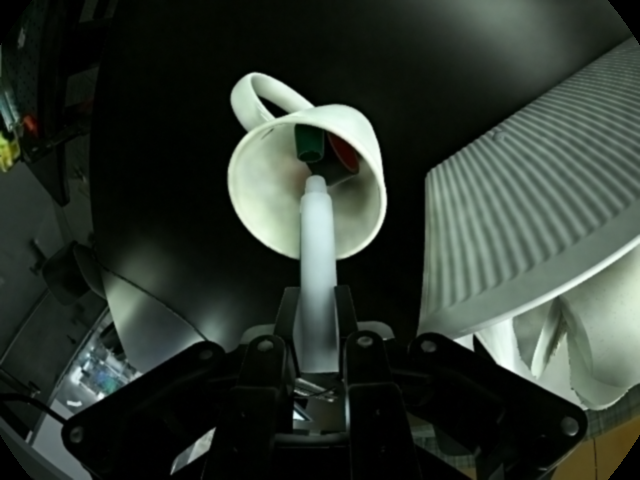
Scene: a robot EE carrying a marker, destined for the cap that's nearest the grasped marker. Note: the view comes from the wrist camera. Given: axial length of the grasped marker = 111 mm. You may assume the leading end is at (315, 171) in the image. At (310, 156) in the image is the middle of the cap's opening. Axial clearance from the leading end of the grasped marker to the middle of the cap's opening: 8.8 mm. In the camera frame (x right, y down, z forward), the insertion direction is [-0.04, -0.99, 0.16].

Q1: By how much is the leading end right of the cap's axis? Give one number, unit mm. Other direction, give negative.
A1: +2.8

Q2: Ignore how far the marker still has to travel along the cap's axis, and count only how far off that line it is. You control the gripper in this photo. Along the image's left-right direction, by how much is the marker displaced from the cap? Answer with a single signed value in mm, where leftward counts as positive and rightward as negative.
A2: -2.8 mm

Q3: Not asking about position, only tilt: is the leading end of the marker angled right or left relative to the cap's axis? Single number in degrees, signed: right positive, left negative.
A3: +1

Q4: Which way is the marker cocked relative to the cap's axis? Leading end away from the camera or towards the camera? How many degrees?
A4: Away, 17 deg

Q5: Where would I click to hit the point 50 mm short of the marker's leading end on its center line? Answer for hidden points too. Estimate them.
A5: (317, 246)

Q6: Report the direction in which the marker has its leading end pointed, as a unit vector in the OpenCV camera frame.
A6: [-0.03, -0.90, 0.44]

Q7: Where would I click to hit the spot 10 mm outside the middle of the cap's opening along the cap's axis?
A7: (310, 171)

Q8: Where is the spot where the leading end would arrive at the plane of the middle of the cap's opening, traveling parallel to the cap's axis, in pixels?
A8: (315, 159)
